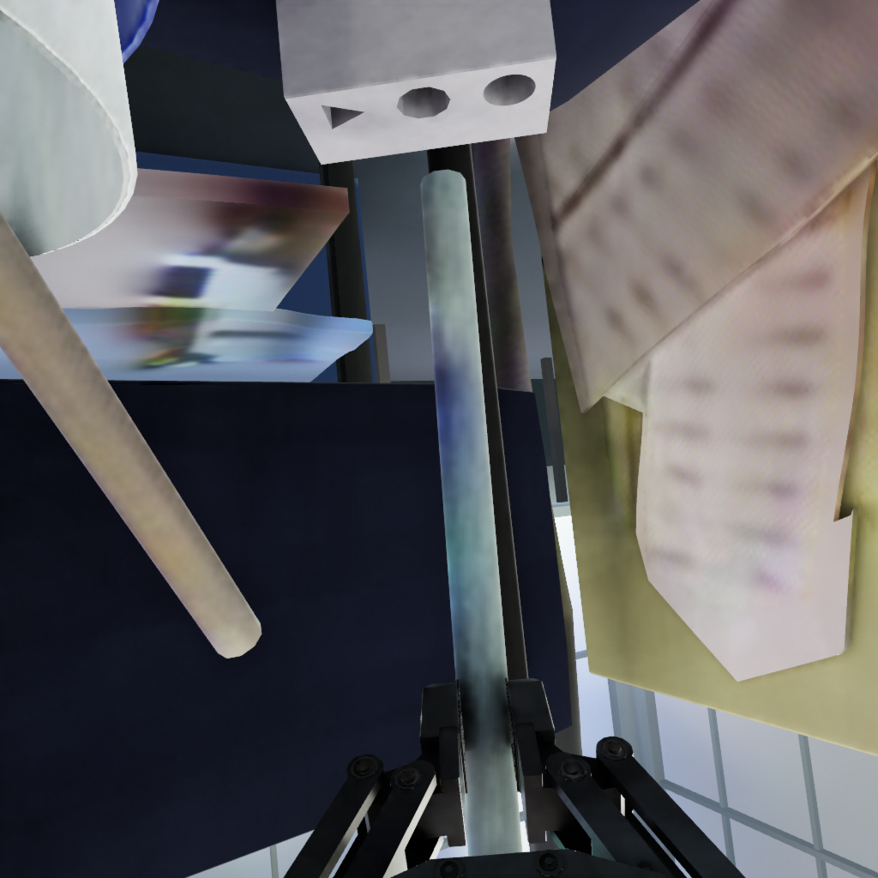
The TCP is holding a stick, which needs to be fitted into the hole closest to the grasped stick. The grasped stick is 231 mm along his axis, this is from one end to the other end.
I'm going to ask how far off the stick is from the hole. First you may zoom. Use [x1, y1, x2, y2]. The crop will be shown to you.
[220, 20, 530, 330]
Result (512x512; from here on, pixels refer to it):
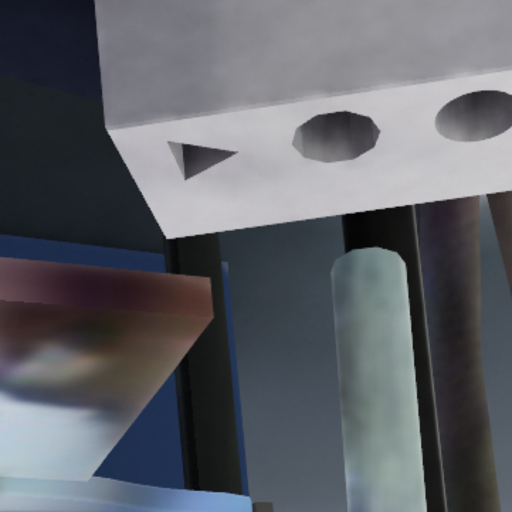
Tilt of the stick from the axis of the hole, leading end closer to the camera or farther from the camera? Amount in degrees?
Farther, 6 degrees
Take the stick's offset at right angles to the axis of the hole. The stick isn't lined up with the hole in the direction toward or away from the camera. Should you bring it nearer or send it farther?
Nearer
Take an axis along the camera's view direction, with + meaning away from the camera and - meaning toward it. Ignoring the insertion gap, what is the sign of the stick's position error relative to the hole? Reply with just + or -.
+
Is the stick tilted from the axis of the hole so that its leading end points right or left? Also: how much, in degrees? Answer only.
Right, 1 degree
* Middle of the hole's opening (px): [336, 137]
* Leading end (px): [368, 268]
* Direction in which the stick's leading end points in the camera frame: [-0.07, -0.98, 0.18]
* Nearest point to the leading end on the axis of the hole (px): [348, 258]
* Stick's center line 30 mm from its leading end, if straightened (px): [385, 436]
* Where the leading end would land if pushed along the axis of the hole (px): [355, 150]
